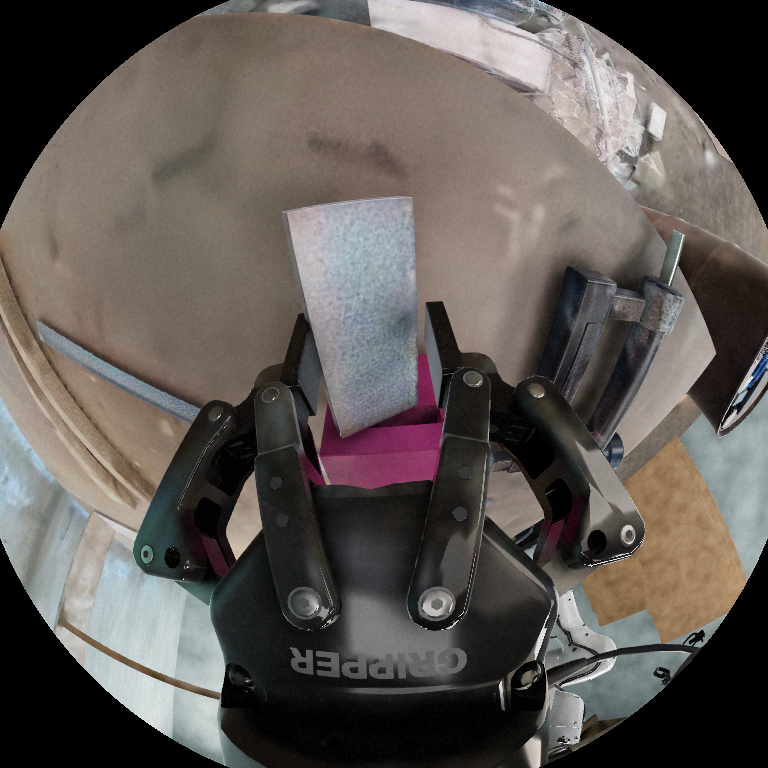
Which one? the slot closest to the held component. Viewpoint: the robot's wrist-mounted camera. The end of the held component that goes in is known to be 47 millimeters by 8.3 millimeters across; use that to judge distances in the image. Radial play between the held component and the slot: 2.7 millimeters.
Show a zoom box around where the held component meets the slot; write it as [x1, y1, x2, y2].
[260, 140, 680, 560]
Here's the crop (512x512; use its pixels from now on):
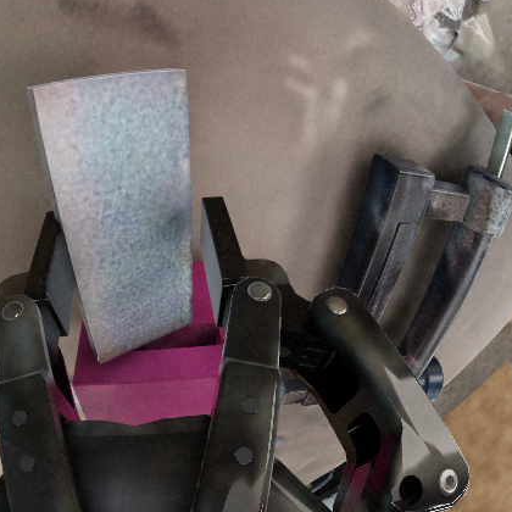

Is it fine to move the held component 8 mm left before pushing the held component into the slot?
No. That move goes the wrong way. Twist the held component 27.4° clockwise, as seen from its rear end. Move the held component 8 mm right. Then guide it straight in.

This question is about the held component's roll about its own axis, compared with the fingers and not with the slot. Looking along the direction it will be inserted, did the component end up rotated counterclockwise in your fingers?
Yes

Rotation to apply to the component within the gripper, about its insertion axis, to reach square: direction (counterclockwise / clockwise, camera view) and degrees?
clockwise, 27.4°
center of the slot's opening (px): [162, 337]
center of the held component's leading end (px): [144, 337]
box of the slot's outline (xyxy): [103, 322, 222, 353]
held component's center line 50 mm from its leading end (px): [131, 241]
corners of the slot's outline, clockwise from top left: [105, 330], [217, 322], [222, 344], [103, 353]
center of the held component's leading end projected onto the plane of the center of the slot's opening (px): [144, 339]
